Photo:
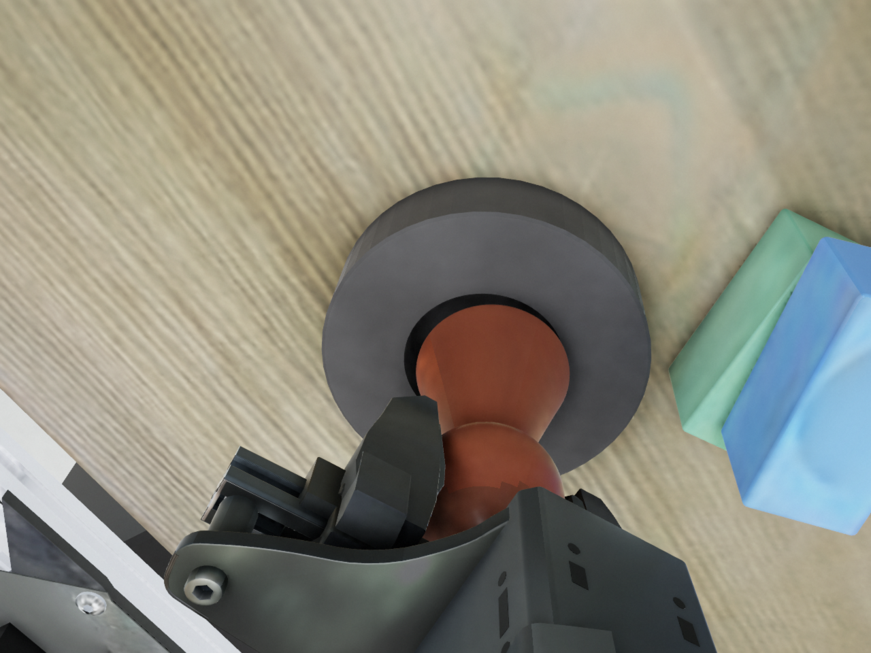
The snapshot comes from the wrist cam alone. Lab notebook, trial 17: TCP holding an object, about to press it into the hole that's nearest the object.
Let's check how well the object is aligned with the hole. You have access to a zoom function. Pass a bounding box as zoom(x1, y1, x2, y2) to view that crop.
zoom(170, 90, 670, 590)
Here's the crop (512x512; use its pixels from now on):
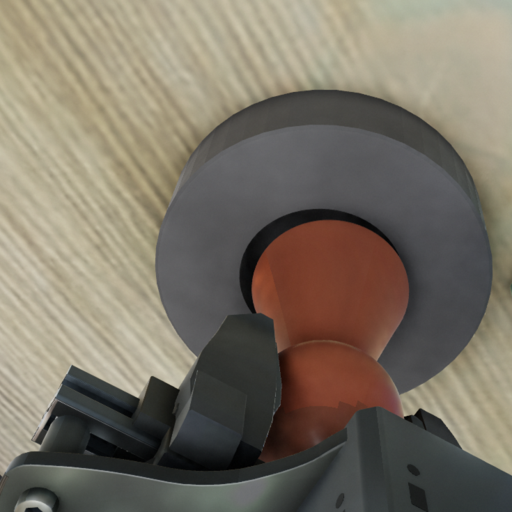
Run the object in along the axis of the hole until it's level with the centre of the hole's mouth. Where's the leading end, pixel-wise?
[330, 280]
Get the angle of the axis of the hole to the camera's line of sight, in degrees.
33.4
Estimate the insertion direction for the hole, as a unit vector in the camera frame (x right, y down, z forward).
[0.08, -0.51, 0.85]
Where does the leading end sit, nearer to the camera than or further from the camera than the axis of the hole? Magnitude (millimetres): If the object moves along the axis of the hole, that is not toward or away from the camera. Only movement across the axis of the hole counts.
0 mm
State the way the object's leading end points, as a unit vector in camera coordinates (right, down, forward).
[0.08, -0.42, 0.90]
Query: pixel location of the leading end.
[329, 289]
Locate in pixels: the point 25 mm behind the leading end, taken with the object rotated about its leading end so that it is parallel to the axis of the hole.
[326, 349]
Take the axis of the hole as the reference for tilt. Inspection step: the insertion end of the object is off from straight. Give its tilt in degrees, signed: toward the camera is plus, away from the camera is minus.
-6.1°
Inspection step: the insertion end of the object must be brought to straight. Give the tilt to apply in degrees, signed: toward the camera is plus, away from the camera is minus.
6.1°
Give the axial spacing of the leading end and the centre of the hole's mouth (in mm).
4
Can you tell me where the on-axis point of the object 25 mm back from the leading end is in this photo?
[327, 339]
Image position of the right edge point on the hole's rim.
[403, 286]
